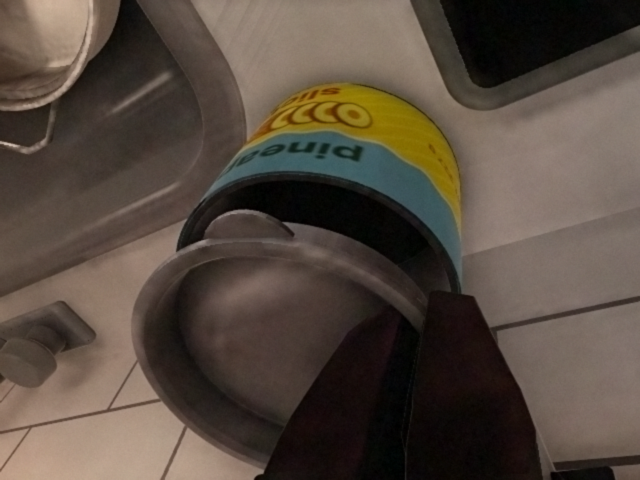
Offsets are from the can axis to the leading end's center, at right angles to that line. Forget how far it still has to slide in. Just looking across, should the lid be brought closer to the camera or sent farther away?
closer
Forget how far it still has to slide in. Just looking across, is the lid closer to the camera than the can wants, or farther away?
farther away
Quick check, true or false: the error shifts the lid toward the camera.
False
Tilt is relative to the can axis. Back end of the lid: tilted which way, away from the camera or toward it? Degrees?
Toward the camera, 3°
